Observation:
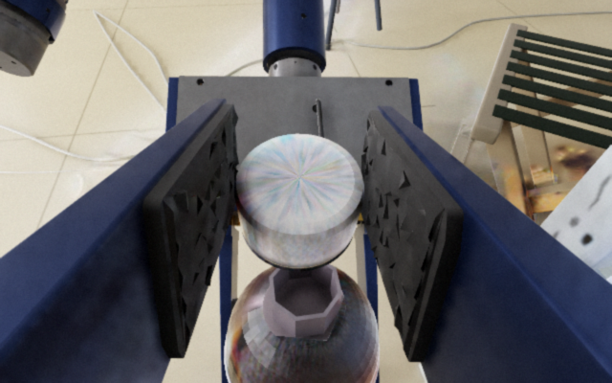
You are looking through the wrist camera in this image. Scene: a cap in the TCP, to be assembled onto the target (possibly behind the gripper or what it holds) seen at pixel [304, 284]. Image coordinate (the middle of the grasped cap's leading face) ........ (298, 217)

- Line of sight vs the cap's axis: 32°
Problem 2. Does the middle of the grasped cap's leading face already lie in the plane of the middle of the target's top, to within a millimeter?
No
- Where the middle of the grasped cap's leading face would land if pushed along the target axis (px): (297, 282)
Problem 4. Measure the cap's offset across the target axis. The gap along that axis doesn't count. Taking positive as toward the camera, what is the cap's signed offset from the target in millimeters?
-0.8 mm
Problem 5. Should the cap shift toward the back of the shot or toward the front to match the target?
Toward the front
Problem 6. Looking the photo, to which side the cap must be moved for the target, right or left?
Right
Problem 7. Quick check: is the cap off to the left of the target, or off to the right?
It's off to the left.
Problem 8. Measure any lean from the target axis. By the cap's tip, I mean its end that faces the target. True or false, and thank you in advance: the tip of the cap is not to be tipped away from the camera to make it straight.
True
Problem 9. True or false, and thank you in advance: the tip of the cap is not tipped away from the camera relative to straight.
False
